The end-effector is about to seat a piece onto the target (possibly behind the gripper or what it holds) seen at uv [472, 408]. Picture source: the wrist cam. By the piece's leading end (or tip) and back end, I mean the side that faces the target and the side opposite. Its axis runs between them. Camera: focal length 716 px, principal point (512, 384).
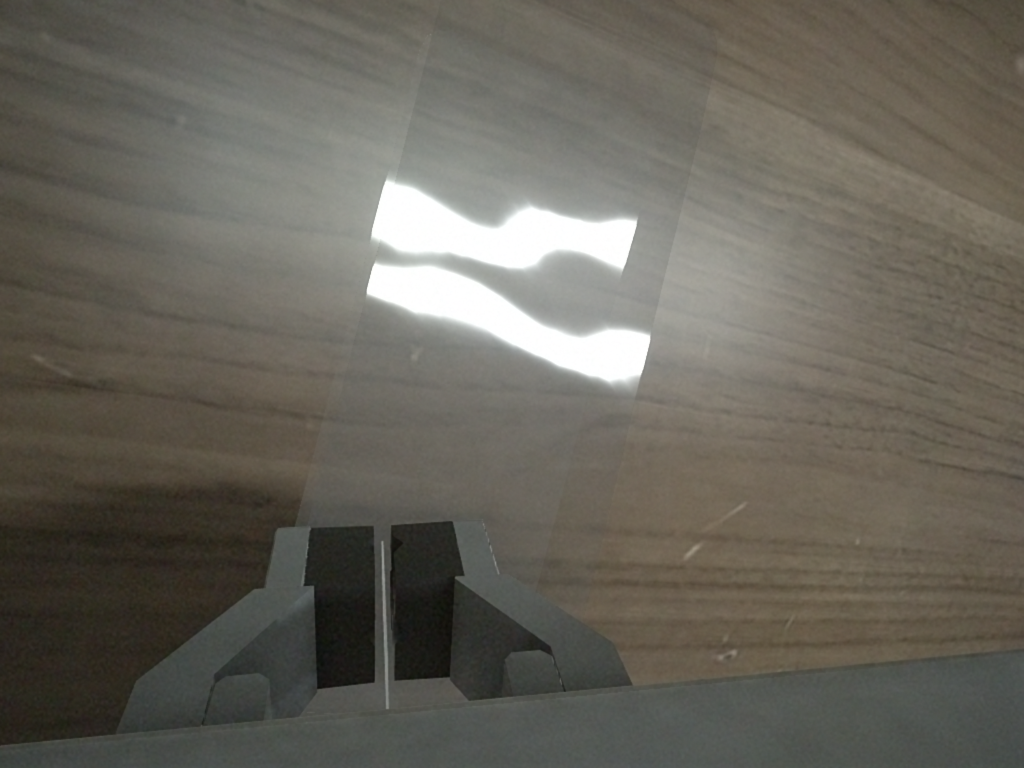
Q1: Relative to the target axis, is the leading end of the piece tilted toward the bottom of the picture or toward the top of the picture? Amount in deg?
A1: 4 degrees down

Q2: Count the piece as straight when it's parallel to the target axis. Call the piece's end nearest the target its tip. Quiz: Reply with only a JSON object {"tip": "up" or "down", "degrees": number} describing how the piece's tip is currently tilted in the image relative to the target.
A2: {"tip": "down", "degrees": 4}

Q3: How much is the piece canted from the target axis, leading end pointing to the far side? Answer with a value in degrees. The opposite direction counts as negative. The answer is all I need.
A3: +1

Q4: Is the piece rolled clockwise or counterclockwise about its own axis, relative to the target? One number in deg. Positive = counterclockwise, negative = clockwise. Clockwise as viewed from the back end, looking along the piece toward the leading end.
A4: -1
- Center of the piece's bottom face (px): (515, 333)
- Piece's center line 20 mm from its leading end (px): (561, 331)
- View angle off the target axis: 22 degrees
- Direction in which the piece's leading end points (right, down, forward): [-0.39, -0.05, 0.92]
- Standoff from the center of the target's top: 21.1 mm
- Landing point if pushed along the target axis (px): (478, 327)
